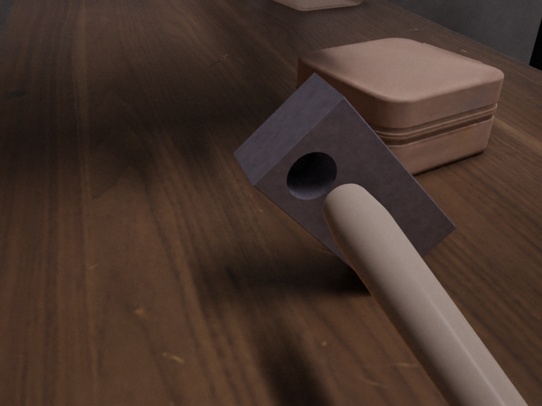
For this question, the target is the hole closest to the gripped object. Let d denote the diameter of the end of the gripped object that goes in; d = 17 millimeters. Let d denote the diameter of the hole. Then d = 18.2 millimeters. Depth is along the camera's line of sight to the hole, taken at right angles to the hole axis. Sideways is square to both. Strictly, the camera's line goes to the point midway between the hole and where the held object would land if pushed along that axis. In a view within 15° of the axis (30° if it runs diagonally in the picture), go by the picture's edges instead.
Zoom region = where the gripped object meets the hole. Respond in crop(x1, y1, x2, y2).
crop(190, 70, 500, 380)
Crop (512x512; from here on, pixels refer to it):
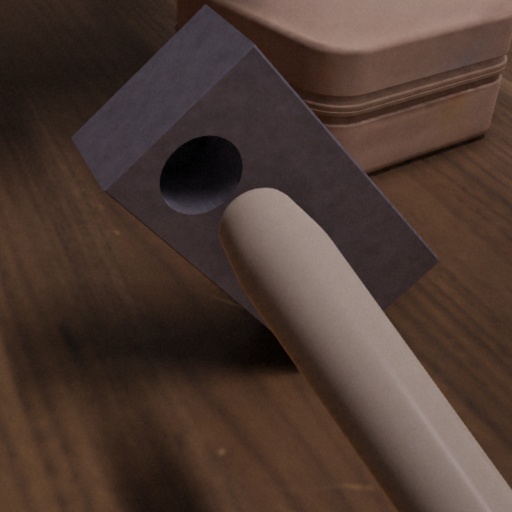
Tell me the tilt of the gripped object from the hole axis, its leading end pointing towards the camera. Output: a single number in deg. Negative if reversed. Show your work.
Leading end at (249, 212)
50 mm back along its center line: (398, 423)
If it were straight, that would be at (402, 394)
The difference has a component of 22.3 px away from the camera
At about 4.29 px/mm, that's 22.3 / 4.29 = 5.2 mm
Its tail end leans asin(5.2 / 50) = 6° that way, so its leading end points towards the camera
Answer: +6
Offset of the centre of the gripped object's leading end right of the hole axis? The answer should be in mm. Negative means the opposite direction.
+2.6
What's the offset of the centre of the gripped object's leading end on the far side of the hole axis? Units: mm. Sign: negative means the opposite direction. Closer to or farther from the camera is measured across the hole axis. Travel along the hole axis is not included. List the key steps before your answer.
Leading end at (249, 212), hole at (201, 175)
Gap along the axis ≈ 22.6 mm
Pushed straight in, it lands at (202, 157)
Its miss has a component of 13.8 px towards the camera
Scale that way ≈ 3.95 px/mm
Offset = 13.8 / 3.95 = 3.5 mm
Answer: -3.5
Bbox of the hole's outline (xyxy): [159, 135, 242, 214]
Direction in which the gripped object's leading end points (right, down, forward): [-0.33, -0.60, 0.73]
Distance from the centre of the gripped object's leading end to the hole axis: 4.4 mm
